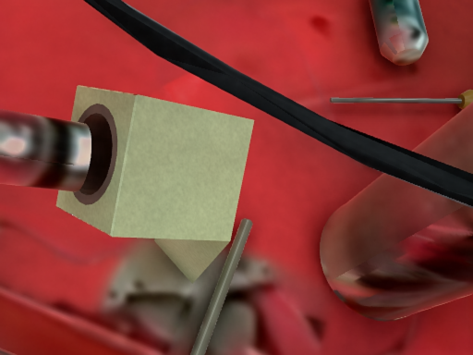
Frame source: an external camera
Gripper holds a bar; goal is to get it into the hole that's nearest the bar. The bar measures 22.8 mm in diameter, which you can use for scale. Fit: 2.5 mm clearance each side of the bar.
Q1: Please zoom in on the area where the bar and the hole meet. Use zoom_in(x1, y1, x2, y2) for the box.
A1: zoom_in(0, 80, 190, 270)
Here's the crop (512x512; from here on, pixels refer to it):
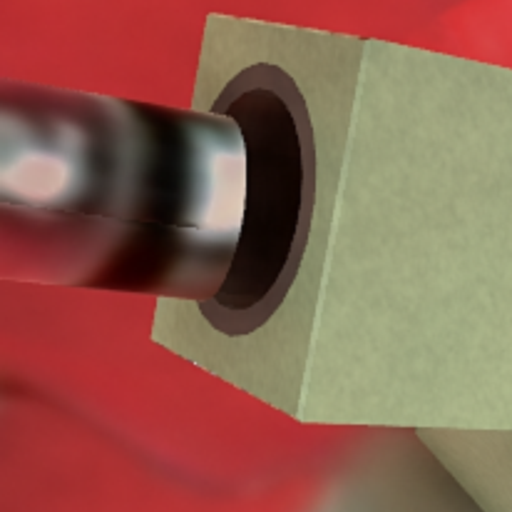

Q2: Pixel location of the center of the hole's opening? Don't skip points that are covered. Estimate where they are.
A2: (245, 199)

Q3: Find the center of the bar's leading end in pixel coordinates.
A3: (214, 208)

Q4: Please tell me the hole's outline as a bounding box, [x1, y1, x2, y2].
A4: [194, 87, 302, 310]

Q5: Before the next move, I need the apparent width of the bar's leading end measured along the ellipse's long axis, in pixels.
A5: 187

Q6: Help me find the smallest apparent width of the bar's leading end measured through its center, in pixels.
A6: 56

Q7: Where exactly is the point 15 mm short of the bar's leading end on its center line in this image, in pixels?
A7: (90, 190)

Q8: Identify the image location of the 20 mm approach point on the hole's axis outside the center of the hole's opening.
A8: (90, 178)

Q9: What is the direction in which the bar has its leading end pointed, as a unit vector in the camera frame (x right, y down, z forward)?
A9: [0.84, 0.12, 0.53]

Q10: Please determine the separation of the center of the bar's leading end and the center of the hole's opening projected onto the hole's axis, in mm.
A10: 4.2

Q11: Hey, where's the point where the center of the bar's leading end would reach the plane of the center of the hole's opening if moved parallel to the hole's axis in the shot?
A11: (244, 212)

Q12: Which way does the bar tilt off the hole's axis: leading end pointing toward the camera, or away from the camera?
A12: toward

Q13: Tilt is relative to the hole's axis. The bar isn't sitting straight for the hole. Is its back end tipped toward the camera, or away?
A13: Away

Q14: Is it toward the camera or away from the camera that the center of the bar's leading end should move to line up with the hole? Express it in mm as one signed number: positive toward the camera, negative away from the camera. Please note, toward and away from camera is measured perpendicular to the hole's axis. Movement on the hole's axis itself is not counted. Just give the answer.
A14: -0.2

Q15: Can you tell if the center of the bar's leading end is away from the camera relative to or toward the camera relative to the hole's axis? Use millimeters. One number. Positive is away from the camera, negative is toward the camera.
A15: -0.2
